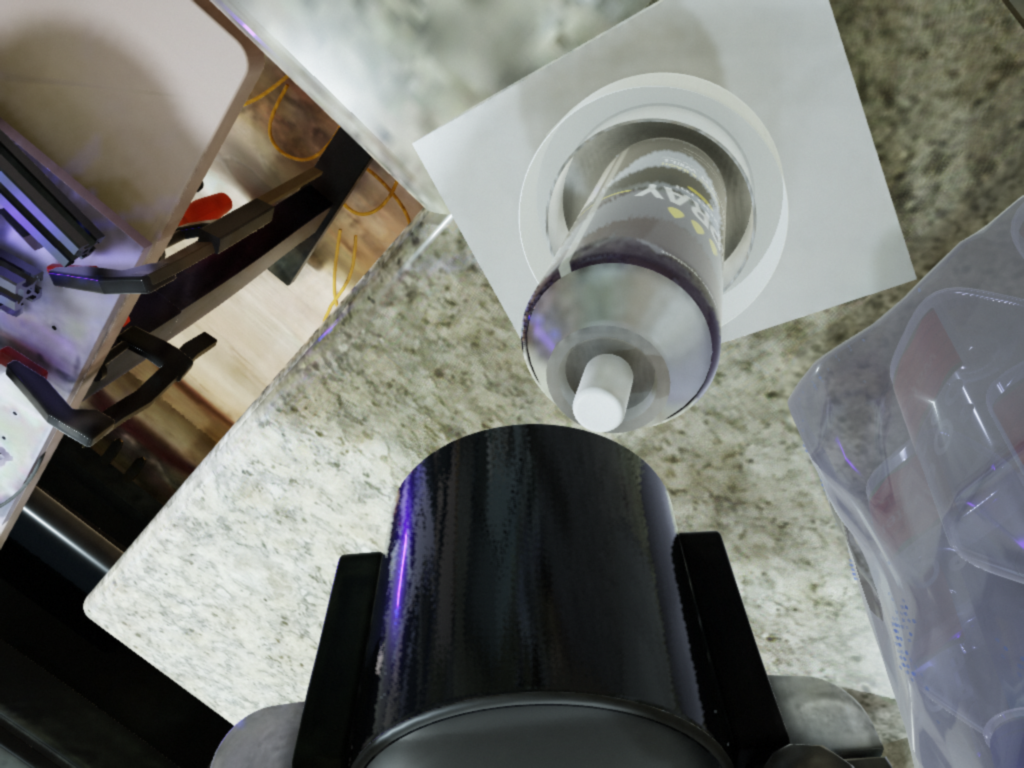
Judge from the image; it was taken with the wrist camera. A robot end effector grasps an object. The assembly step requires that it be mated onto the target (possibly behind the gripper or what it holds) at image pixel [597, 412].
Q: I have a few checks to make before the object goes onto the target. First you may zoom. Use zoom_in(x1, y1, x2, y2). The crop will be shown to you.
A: zoom_in(240, 208, 800, 768)
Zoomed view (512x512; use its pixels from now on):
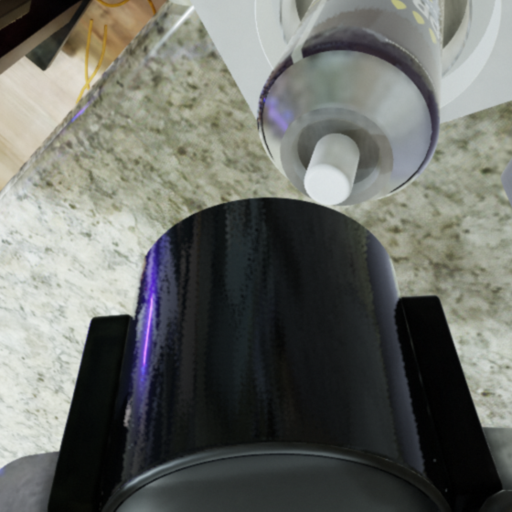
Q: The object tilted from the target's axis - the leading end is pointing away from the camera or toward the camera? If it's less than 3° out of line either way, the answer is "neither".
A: neither
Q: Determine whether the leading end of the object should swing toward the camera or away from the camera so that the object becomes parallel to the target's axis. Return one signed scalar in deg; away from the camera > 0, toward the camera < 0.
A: 1
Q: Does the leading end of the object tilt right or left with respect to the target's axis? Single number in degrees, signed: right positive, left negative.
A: -16
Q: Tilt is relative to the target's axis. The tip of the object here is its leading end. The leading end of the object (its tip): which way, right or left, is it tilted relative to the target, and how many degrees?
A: Left, 16°
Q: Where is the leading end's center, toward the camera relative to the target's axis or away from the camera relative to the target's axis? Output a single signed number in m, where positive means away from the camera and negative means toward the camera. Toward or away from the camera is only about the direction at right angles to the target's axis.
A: 0.0037
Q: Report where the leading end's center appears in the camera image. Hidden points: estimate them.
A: (266,297)
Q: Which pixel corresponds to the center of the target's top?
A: (327,187)
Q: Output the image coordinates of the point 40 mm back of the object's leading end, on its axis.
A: (273,495)
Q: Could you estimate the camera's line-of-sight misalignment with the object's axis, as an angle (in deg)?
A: 48°
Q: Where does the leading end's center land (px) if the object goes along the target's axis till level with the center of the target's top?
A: (302,192)
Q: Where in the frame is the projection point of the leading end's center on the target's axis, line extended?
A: (295,292)
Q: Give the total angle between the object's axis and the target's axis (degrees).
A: 16°
